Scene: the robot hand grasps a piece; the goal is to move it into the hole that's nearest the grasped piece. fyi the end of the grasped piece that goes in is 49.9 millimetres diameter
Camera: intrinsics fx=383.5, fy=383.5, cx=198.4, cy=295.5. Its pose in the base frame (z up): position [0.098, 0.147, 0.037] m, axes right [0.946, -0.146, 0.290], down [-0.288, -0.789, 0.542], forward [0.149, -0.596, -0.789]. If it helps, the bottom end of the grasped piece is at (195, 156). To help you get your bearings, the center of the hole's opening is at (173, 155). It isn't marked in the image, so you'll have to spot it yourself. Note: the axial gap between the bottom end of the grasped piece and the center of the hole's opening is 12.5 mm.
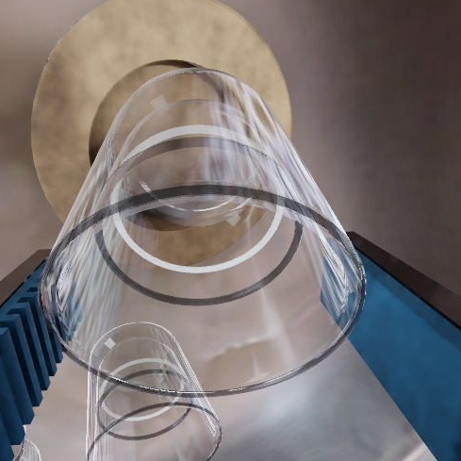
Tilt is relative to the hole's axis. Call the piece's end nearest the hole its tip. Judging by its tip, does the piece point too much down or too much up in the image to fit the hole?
up
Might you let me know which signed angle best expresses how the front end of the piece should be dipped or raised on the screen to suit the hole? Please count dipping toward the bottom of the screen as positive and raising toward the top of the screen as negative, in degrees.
+14°
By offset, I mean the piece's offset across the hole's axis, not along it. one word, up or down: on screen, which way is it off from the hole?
up
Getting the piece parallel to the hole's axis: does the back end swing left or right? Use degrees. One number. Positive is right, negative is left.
15
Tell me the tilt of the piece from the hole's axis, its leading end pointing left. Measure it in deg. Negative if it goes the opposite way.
-15
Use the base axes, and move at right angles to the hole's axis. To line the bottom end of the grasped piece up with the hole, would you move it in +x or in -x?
-x
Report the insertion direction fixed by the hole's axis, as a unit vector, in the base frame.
[0.00, 0.00, -1.00]
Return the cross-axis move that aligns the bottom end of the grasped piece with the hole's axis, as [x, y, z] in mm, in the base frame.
[-3.9, -2.0, 0.0]
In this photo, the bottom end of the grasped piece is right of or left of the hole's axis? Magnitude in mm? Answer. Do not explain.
Right, 4 mm
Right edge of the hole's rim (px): (249, 149)
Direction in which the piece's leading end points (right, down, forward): [-0.03, -0.75, 0.66]
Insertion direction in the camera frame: [-0.29, -0.54, 0.79]
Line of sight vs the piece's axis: 28°
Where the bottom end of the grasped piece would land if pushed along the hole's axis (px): (184, 146)
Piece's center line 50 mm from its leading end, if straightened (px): (272, 225)
